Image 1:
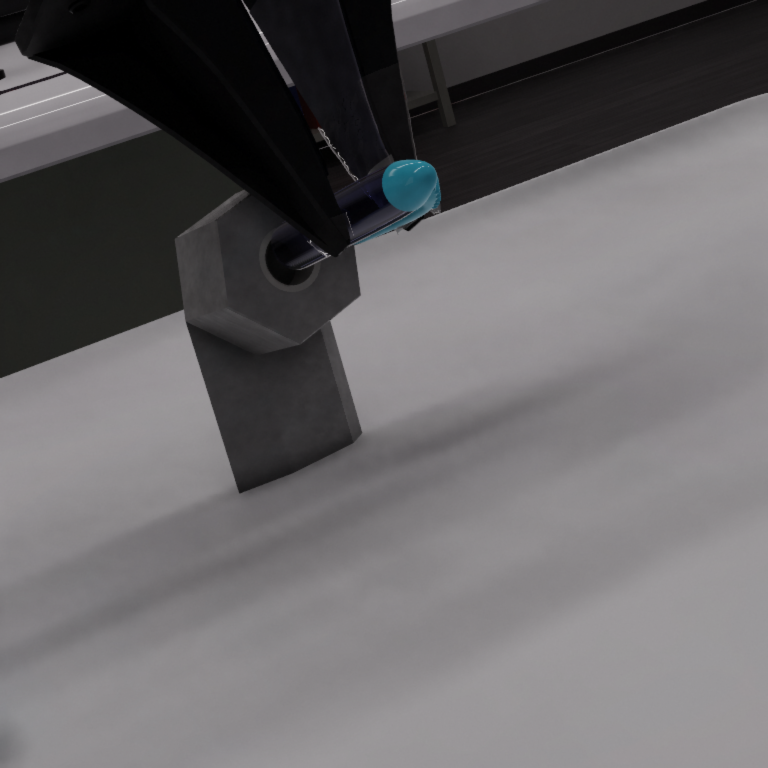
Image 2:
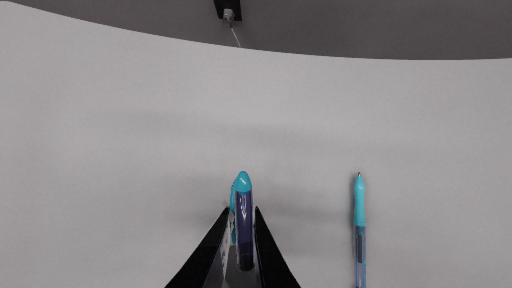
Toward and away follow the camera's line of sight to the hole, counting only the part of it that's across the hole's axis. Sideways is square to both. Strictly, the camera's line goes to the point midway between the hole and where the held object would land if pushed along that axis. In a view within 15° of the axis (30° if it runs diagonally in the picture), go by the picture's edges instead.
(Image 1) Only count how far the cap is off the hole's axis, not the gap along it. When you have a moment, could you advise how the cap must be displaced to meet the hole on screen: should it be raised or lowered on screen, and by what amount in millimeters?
Lowered, 2.6 mm
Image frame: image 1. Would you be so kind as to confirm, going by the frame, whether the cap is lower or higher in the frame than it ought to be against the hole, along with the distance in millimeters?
Higher, 2.6 mm
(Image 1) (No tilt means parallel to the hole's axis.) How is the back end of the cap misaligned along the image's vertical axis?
Tilted up
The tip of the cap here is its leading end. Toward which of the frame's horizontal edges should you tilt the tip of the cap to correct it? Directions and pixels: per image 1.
Toward the top edge
